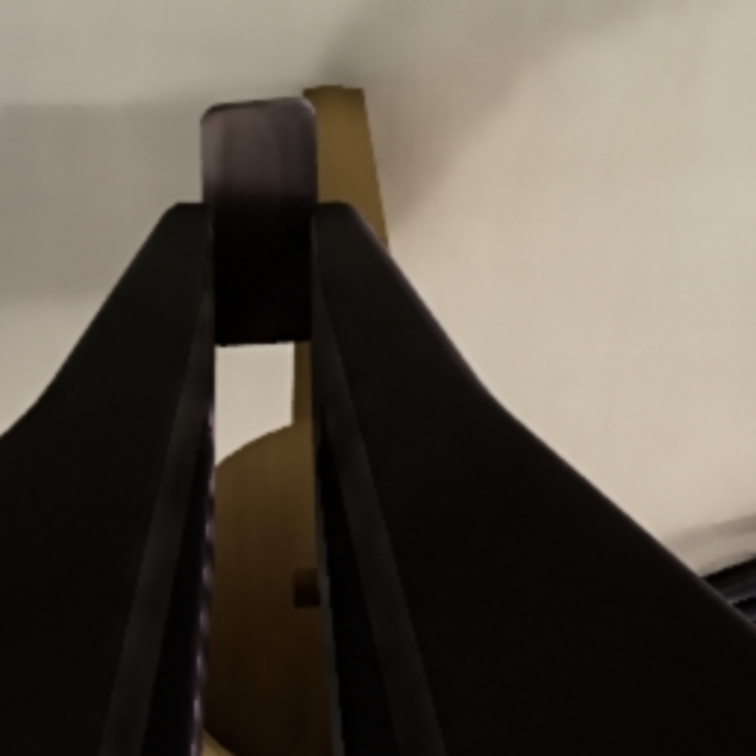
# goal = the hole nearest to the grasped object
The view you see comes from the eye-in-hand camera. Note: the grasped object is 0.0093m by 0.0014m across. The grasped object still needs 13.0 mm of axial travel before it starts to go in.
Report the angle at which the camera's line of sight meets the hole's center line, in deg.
33 degrees

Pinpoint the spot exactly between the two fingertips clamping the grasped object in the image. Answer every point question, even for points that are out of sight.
[262, 264]

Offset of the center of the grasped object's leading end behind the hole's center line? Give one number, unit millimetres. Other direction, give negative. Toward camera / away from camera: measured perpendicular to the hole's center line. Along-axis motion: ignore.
13.2

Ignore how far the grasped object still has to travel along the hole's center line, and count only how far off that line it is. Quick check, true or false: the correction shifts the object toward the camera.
True

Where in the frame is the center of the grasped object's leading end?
[262, 340]

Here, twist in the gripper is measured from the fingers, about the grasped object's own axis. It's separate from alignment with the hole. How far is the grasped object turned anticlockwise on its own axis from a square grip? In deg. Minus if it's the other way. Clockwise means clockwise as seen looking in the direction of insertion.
2

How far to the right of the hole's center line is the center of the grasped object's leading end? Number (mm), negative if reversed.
-7.9

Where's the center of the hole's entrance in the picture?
[366, 586]

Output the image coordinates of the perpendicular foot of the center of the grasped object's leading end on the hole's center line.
[369, 480]

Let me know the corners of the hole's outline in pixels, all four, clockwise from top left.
[292, 568], [438, 565], [442, 604], [293, 607]

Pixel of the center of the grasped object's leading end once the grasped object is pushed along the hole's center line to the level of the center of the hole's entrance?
[266, 445]

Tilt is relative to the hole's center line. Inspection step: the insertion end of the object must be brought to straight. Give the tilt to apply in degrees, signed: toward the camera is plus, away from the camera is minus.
-16°

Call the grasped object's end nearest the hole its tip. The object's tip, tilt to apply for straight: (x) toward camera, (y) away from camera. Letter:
y

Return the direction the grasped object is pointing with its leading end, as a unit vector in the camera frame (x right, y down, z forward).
[0.03, 0.93, 0.36]

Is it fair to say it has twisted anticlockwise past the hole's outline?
Yes

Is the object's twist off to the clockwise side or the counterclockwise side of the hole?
counterclockwise

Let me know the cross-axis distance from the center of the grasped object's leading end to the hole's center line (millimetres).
15.4 mm
